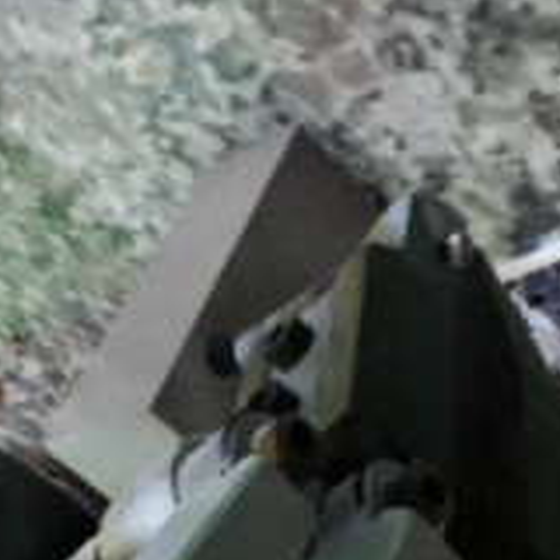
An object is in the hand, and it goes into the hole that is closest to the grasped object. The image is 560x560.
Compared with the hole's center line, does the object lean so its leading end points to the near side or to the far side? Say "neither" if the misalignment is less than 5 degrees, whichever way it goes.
neither

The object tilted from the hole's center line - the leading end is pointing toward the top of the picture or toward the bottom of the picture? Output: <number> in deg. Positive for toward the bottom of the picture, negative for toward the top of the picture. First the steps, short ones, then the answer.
Leading end at (249, 355)
50 mm back along its center line: (453, 222)
If it were straight, that would be at (485, 276)
The difference has a component of 61.2 px toward the top of the picture
At about 7.23 px/mm, that's 61.2 / 7.23 = 8.5 mm
Its back end leans asin(8.5 / 50) = 10° that way, so its leading end points toward the bottom of the picture
Answer: 10
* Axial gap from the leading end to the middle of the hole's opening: 8.1 mm
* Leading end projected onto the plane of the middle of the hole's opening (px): (218, 365)
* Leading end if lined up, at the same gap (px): (254, 344)
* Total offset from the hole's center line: 2.3 mm
